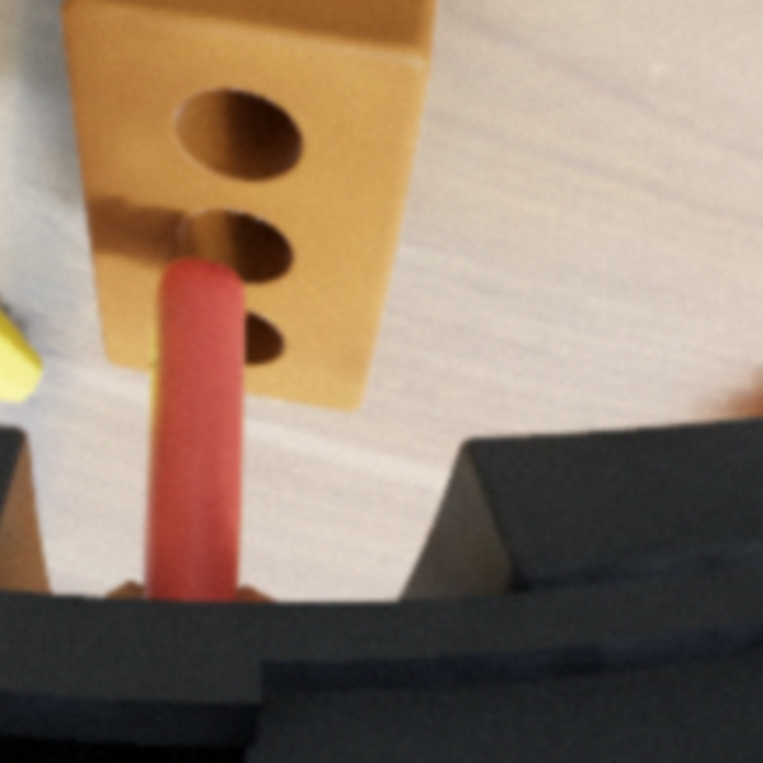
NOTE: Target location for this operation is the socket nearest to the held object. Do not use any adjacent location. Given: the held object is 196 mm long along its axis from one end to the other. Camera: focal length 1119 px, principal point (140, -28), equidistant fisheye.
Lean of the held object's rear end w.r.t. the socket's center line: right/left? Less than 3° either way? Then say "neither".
right
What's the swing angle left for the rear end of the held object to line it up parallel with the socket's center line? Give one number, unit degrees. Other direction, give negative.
9
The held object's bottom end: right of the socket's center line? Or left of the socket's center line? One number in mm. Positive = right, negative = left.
-4.5
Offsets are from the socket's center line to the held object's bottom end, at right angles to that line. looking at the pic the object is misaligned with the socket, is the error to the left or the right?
to the left
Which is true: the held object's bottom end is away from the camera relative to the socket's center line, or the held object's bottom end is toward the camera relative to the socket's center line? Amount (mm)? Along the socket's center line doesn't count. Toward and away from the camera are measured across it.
0.9 mm away
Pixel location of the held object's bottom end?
(199, 270)
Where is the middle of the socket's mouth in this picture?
(234, 248)
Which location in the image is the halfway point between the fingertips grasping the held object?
(181, 606)
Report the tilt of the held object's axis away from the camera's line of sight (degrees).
55
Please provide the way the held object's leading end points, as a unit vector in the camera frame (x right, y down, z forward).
[0.13, -0.64, 0.76]
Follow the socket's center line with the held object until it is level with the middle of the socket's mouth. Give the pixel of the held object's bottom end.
(208, 243)
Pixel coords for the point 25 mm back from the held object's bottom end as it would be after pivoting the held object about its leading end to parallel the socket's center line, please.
(159, 394)
